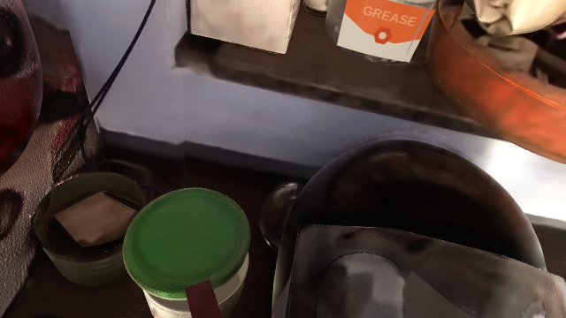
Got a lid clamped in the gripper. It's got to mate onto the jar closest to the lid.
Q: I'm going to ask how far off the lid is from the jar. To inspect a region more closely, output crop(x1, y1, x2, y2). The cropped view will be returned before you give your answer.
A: crop(110, 108, 320, 318)
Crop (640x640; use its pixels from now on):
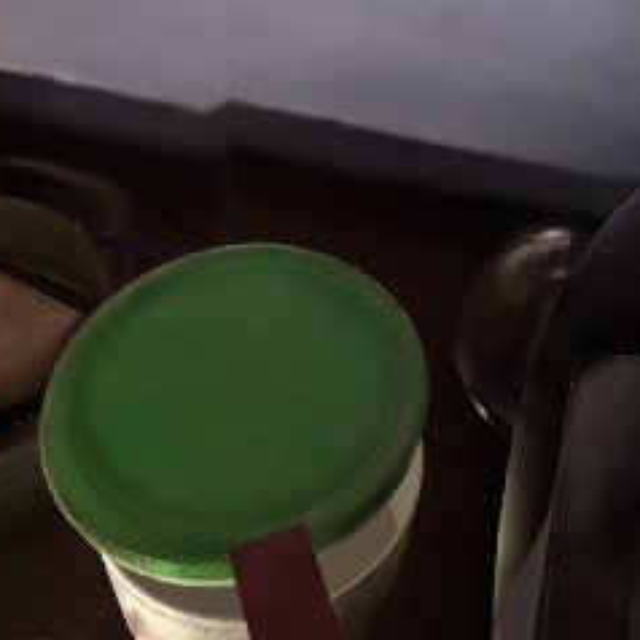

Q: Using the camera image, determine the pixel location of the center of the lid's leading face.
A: (242, 407)

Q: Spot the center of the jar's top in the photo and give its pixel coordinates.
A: (259, 456)

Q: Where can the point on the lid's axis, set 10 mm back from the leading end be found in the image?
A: (238, 390)

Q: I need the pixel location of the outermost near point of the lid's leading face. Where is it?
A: (248, 585)

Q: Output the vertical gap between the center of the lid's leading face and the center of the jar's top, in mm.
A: 24.6 mm

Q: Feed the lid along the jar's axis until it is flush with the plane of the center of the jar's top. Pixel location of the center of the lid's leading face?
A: (244, 444)

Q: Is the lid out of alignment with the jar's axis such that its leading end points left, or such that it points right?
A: Right

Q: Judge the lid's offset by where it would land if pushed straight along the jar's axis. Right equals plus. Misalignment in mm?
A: -4.7 mm

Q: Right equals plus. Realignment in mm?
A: 4.7 mm

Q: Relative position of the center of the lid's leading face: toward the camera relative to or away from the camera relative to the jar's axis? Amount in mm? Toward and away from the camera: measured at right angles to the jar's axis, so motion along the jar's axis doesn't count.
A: Away, 5.3 mm

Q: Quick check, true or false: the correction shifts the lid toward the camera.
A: True

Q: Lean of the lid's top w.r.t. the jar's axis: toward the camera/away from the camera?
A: Away

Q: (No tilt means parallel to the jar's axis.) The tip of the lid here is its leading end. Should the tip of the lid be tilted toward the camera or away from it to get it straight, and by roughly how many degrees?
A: Away from the camera, 1.6°
